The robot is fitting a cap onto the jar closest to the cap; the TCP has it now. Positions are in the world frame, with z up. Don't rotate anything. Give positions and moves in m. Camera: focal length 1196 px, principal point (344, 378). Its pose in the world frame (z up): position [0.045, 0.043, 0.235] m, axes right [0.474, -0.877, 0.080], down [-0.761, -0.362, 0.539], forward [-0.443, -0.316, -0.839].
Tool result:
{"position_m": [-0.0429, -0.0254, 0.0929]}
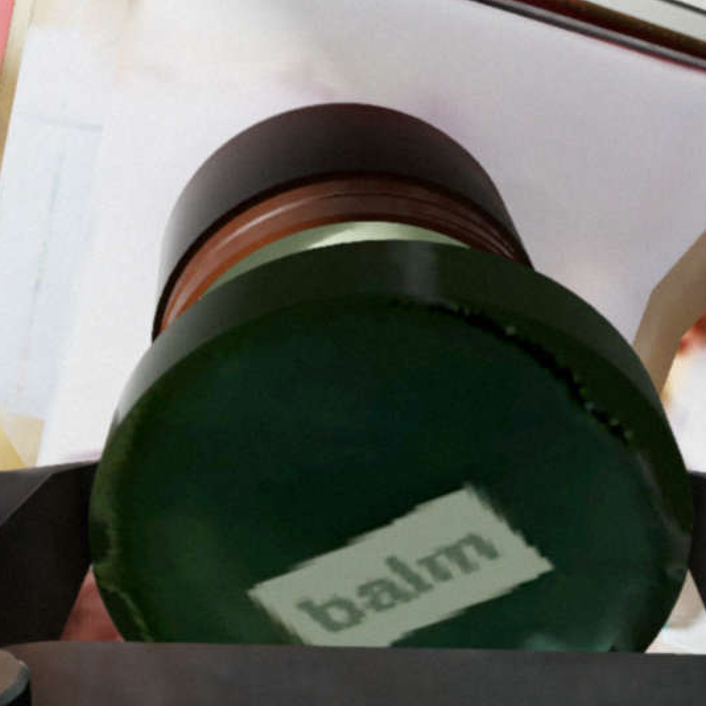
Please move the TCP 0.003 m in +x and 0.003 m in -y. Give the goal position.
[-0.0399, -0.0284, 0.0929]
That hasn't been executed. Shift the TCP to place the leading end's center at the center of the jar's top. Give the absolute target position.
[-0.0539, -0.0313, 0.0493]
